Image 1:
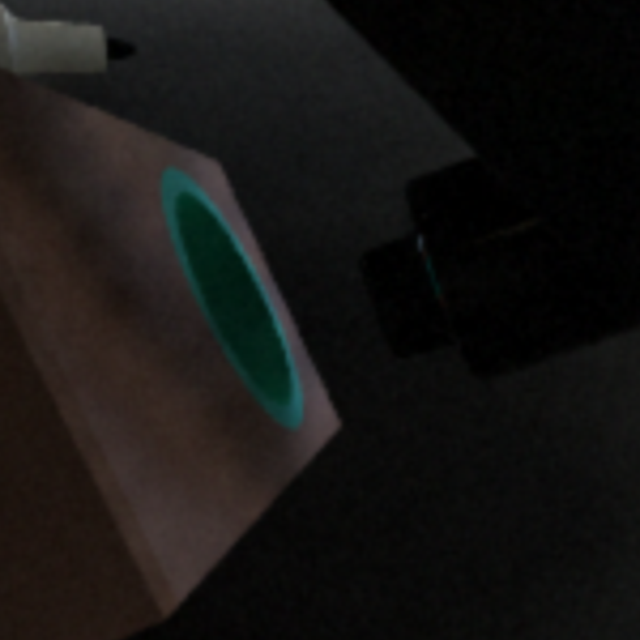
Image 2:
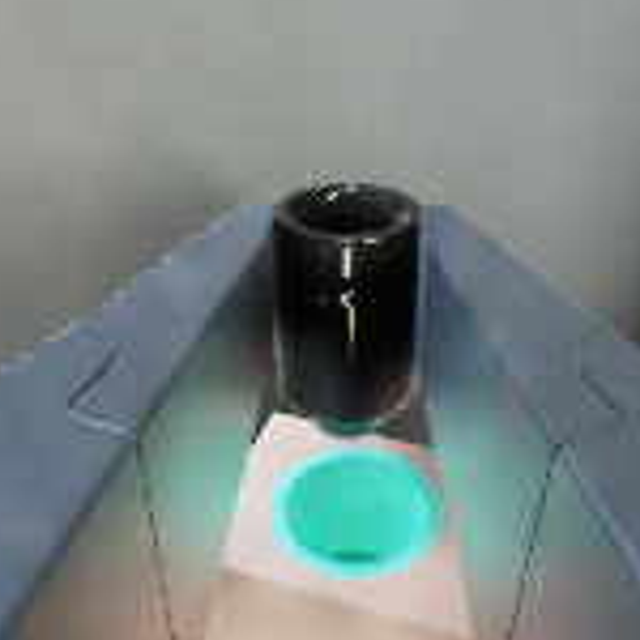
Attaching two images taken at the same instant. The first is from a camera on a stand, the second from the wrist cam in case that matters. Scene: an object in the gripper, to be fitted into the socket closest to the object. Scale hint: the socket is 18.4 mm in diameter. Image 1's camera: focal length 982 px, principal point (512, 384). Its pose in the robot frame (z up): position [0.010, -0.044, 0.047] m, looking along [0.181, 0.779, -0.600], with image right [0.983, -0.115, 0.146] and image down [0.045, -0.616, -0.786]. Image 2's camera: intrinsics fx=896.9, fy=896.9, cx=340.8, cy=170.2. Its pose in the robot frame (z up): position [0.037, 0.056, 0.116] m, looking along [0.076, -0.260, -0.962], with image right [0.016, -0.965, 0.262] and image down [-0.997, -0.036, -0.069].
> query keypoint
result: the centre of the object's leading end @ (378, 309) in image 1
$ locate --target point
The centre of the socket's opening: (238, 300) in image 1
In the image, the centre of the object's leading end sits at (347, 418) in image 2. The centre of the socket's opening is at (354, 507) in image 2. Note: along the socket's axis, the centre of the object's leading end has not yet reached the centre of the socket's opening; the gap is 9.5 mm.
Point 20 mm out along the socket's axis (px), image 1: (469, 197)
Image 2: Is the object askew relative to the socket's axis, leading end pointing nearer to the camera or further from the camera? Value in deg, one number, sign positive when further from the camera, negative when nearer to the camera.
-4.3
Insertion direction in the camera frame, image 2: [-0.01, 0.91, 0.41]
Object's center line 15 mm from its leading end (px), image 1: (548, 247)
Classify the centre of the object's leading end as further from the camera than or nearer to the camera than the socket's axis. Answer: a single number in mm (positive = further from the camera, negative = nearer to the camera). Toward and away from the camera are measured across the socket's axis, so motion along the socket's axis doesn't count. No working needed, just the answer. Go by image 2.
6
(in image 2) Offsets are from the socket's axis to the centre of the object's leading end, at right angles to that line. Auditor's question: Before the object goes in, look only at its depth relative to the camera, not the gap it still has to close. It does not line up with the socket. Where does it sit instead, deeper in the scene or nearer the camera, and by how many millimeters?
Deeper in the scene, 6 mm
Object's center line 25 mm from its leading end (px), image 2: (347, 242)
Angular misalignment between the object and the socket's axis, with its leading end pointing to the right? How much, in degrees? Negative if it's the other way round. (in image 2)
0.6
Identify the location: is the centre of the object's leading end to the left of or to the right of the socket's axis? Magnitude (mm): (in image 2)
Left, 1 mm
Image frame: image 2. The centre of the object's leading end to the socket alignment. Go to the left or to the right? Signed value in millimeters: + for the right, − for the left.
1
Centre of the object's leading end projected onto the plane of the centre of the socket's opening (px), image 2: (346, 475)
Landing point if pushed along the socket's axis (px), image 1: (273, 355)
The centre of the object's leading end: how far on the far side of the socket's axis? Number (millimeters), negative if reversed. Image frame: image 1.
2
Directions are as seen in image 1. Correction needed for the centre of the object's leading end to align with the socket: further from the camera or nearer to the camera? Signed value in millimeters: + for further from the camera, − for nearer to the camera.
-2
